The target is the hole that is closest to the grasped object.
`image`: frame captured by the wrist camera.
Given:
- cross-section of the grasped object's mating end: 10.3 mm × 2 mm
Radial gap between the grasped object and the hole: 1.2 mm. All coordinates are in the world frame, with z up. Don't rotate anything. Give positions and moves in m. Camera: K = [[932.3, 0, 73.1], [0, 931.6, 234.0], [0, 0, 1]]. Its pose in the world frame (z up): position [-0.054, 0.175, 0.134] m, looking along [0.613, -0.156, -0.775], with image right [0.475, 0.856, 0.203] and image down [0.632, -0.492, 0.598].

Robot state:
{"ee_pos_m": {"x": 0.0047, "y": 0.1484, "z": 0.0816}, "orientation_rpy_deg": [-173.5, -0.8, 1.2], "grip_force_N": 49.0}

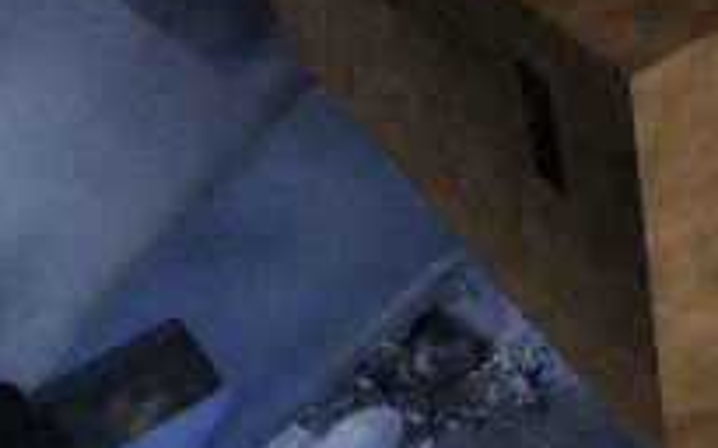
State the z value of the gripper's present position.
0.0816

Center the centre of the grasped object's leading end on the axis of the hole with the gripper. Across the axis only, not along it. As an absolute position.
{"x": -0.0004, "y": 0.1486, "z": 0.0820}
